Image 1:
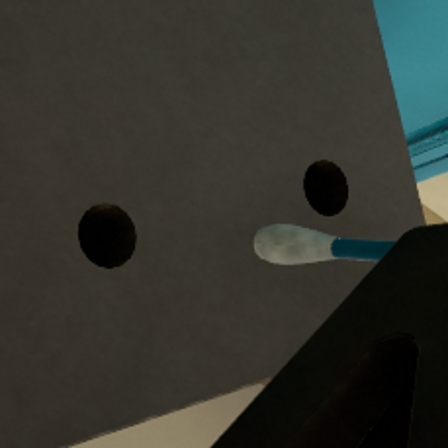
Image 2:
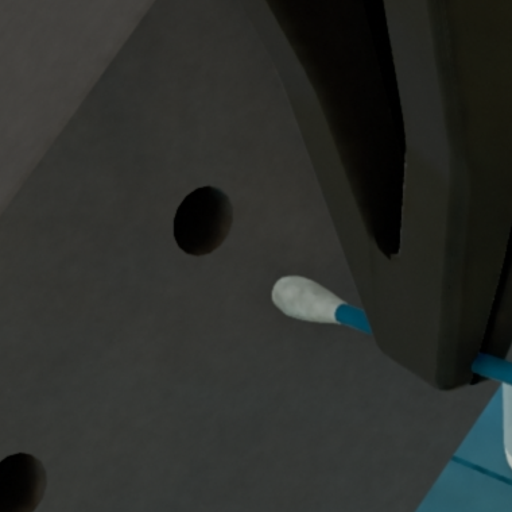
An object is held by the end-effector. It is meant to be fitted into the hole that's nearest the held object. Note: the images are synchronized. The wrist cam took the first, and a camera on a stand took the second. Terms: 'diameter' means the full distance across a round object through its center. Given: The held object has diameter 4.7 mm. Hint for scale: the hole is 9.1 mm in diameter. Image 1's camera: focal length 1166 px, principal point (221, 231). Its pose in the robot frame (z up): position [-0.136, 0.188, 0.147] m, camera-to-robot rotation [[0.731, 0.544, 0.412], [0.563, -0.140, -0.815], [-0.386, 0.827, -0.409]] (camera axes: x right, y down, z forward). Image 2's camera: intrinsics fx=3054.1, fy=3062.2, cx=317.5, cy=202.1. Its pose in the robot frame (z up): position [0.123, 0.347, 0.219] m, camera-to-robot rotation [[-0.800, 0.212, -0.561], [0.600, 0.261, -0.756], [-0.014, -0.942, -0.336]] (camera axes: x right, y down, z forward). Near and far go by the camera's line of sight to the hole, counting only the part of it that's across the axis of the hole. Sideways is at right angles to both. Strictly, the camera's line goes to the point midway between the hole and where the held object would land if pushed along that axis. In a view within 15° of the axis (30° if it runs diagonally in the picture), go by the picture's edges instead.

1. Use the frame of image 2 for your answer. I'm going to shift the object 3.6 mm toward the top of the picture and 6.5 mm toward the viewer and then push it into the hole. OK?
Not yet. That move goes the wrong way. Tilt the object's tail end 3° toward the bottom of the picture and 10° away from the viewer, pivoting on its leading end. Shift the object 3.6 mm toward the top of the picture and 6.5 mm away from the viewer. Then guide it straight in.
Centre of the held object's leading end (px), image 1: (259, 242)
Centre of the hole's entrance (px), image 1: (107, 235)
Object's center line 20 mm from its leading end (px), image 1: (372, 250)
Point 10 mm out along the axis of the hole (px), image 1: (144, 225)
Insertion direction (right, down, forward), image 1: [-0.56, 0.14, 0.81]
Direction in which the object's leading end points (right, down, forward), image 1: [-0.58, -0.04, 0.81]
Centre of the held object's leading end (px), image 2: (281, 291)
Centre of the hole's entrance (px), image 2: (203, 221)
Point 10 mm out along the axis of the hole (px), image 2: (249, 242)
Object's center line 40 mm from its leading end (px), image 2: (464, 357)
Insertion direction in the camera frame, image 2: [-0.60, -0.26, 0.76]
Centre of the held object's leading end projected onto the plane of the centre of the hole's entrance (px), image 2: (154, 230)
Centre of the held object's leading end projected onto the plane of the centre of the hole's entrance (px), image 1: (147, 267)

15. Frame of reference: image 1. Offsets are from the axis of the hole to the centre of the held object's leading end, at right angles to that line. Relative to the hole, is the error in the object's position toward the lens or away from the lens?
Away from the lens
